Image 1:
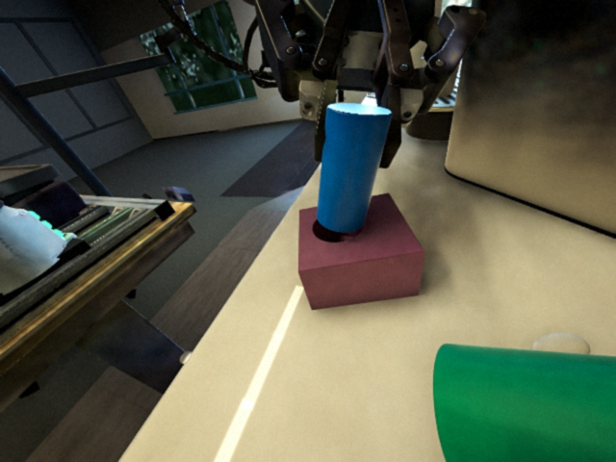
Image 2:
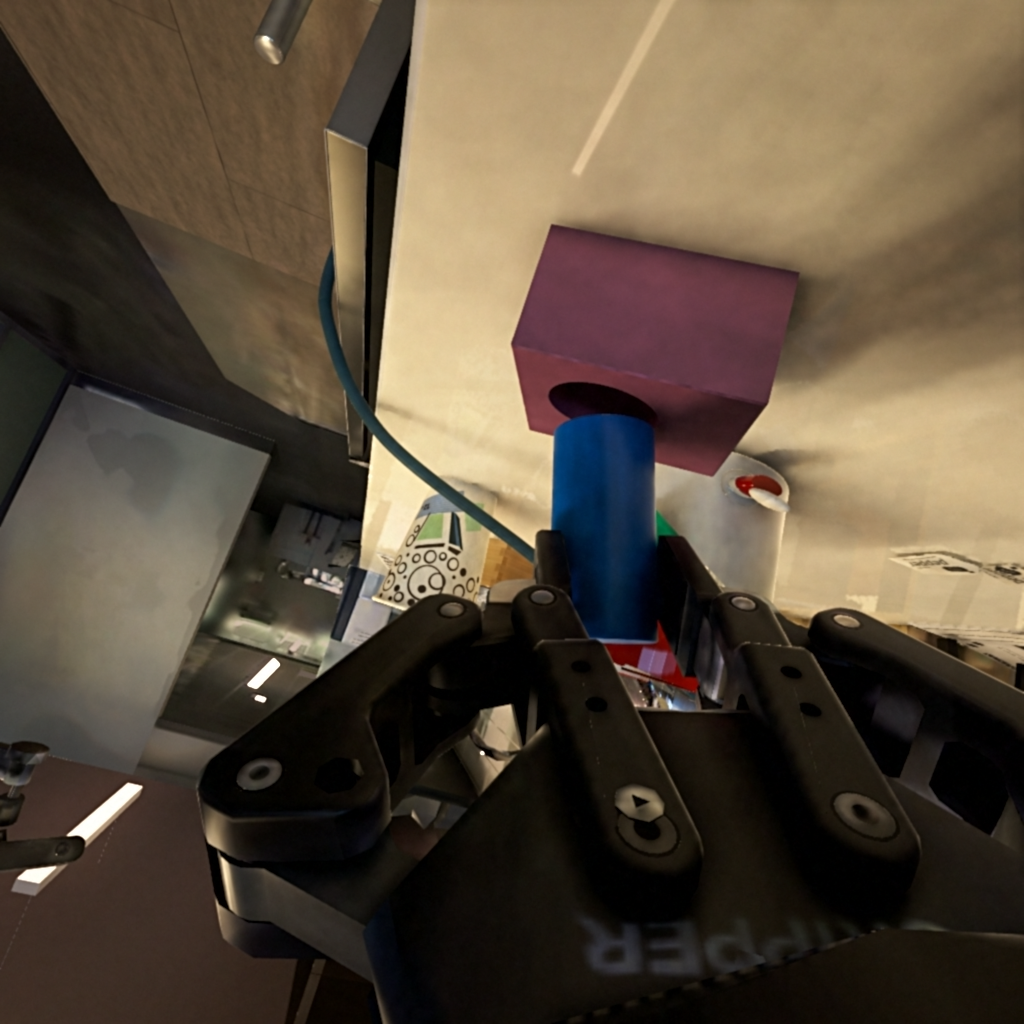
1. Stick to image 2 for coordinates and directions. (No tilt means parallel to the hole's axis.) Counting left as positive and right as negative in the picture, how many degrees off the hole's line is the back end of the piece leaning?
-15°

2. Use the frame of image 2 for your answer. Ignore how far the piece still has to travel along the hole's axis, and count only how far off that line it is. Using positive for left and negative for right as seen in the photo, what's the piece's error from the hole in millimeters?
-2.3 mm

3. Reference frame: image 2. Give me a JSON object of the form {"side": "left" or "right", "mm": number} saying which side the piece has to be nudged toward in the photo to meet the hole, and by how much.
{"side": "left", "mm": 2.3}

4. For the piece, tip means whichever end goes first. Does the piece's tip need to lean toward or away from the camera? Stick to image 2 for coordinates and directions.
It needs to lean toward the camera.

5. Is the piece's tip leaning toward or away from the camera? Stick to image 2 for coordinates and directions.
It's leaning away from the camera.

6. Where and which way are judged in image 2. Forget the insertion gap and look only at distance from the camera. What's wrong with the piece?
Too far from the camera.
